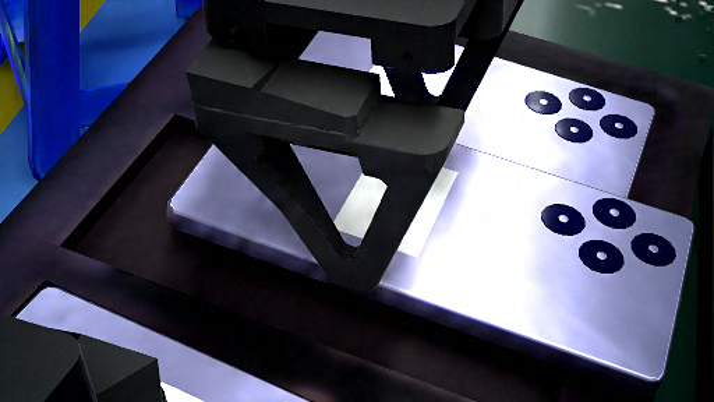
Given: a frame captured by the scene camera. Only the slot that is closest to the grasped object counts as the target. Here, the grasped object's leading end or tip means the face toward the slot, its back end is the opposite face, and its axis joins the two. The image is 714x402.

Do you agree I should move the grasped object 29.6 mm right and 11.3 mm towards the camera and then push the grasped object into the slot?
No. That move goes the wrong way. Move the grasped object 29.6 mm left and 11.3 mm towards the camera. Then slide it straight in.
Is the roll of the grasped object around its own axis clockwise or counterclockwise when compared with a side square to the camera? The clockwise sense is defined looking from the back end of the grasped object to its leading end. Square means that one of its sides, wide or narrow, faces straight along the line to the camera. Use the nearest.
Clockwise
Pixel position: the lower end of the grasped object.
(434, 231)
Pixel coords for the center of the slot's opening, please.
(339, 252)
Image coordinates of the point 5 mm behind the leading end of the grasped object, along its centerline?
(436, 221)
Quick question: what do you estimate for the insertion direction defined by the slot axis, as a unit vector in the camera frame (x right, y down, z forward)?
[-0.10, 0.73, 0.68]
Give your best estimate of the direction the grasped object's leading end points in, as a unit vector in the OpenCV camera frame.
[-0.11, 0.72, 0.68]
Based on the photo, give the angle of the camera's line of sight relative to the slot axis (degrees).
45
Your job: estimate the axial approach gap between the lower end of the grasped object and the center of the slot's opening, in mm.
5.2
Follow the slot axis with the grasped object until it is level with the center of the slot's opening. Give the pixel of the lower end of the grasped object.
(432, 243)
